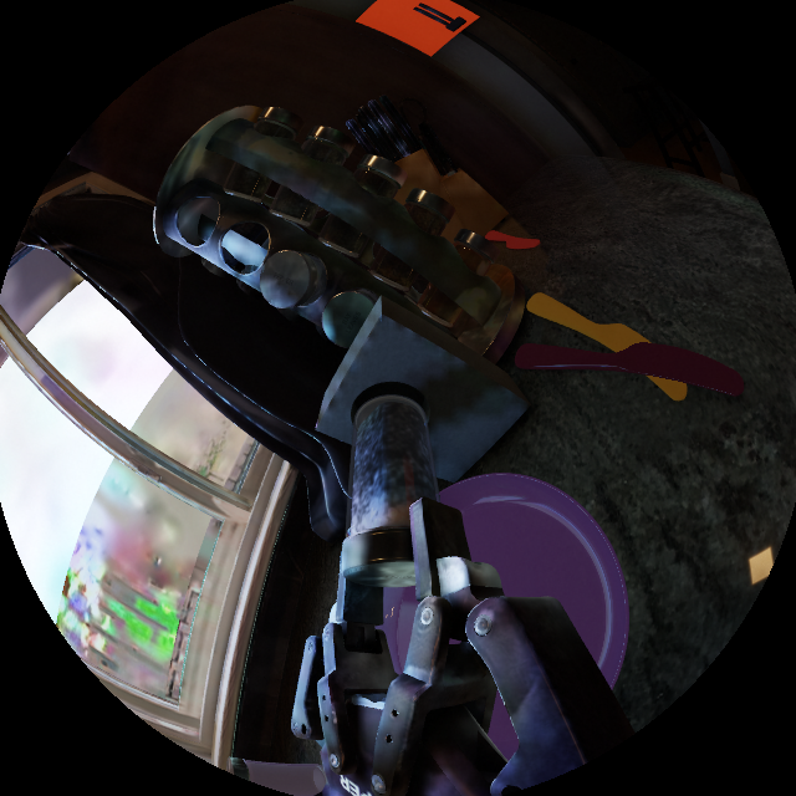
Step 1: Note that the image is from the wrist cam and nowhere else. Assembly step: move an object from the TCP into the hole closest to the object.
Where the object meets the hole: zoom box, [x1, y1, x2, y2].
[240, 340, 580, 680]
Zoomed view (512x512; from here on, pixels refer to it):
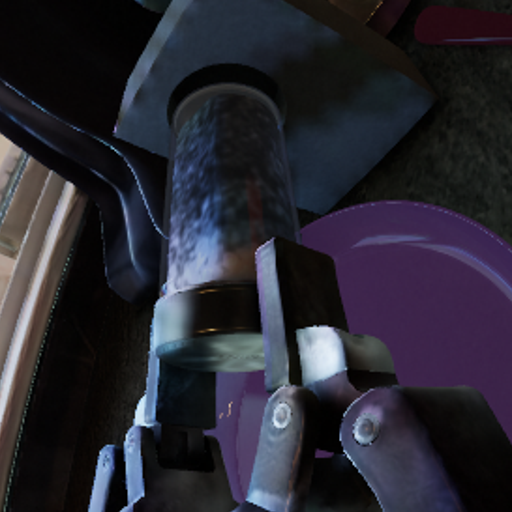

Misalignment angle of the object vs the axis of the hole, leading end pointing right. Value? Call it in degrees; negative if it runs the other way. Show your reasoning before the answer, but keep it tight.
Leading end at [226, 121]
50 mm back along its center line: [231, 229]
If it were straight, that would be at [233, 220]
The difference has a component of 3.3 px left
At about 3.21 px/mm, that's 3.3 / 3.21 = 1.0 mm
Its rear end leans asin(1.0 / 50) = 1° that way, so its leading end points right
=> 1

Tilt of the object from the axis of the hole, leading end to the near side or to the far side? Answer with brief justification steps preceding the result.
If it were straight, the object would be seen about 38° from end-on
It's seen about 44° from end-on
Its rear end leans 44 - 38 = 6° to the far side, so its leading end points to the near side
=> Near side

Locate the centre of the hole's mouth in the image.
[227, 115]

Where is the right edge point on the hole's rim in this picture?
[286, 110]

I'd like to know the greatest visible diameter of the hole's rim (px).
119

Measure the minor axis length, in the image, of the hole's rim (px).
95

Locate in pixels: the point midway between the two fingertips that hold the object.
[233, 285]

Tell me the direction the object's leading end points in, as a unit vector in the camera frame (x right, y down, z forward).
[-0.05, -0.63, 0.77]

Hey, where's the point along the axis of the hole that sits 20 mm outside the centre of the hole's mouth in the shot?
[229, 147]

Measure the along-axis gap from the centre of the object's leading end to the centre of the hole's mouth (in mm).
4.3

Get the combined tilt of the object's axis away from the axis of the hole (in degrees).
6
